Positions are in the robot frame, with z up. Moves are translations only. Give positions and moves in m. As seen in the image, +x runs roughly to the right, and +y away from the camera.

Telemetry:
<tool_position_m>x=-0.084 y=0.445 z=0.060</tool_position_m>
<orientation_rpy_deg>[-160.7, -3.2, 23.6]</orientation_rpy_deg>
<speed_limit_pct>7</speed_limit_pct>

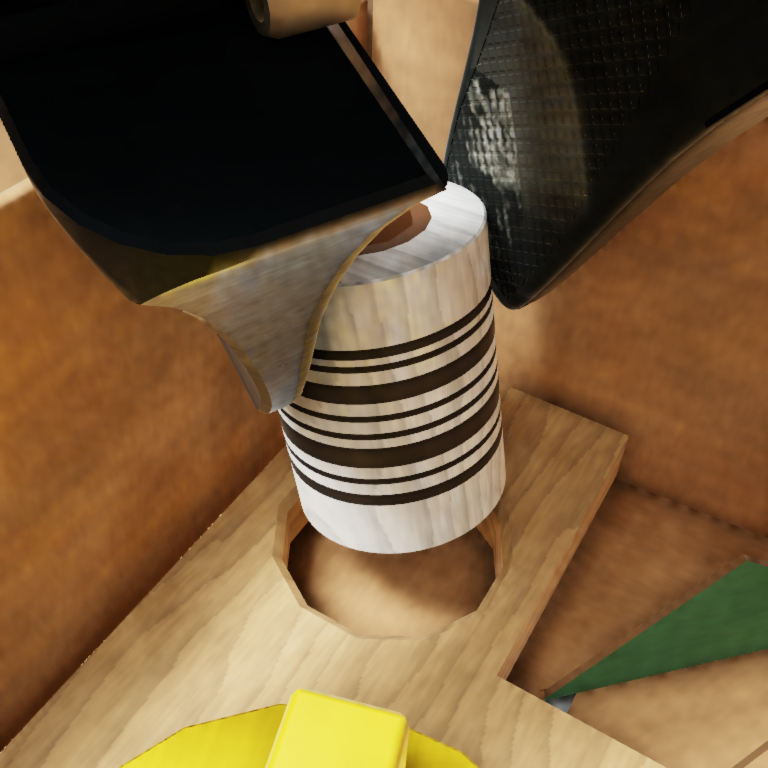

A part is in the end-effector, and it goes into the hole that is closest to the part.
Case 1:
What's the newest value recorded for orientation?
[-160.7, -3.2, 23.6]

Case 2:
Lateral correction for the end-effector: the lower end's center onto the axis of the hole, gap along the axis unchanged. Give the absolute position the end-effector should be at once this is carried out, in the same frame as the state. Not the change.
x=-0.086 y=0.440 z=0.060

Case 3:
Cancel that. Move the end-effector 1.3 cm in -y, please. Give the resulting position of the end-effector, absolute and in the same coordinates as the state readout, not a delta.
x=-0.084 y=0.432 z=0.060
